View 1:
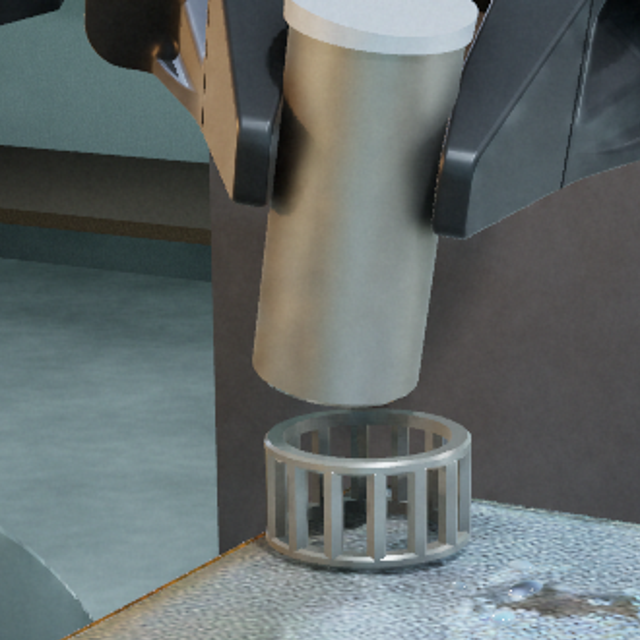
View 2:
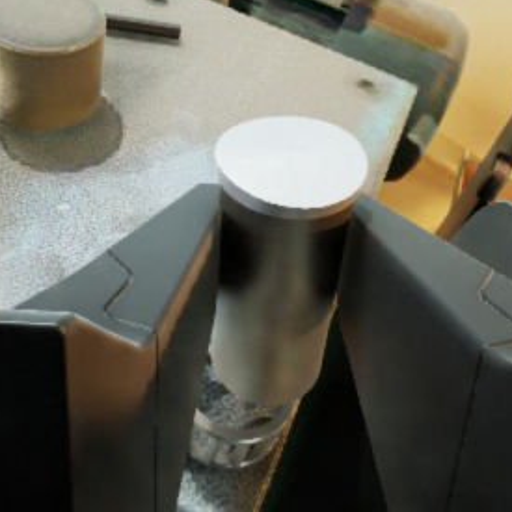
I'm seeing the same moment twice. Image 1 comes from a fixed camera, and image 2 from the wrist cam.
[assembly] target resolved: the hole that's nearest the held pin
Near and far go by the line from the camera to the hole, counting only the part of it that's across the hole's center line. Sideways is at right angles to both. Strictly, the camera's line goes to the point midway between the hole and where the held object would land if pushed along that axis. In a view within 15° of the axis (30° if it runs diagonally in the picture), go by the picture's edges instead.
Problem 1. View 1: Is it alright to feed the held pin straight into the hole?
Not yet. Tilt the held pin's back end 7 degrees to the left and 10 degrees further from the camera, pivoting on its bottom. Move the held pin 4 mm to the right. Then guide it straight in.
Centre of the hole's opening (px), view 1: (367, 435)
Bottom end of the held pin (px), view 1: (334, 373)
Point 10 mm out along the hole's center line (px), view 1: (367, 354)
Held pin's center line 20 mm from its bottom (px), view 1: (354, 217)
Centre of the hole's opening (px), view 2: (236, 373)
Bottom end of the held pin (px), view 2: (265, 356)
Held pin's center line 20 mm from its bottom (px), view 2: (275, 280)
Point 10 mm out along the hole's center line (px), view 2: (247, 347)
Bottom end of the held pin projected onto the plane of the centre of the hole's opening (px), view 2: (256, 375)
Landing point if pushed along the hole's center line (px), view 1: (335, 434)
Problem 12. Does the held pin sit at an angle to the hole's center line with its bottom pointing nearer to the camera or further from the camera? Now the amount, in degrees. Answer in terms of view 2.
5 degrees nearer
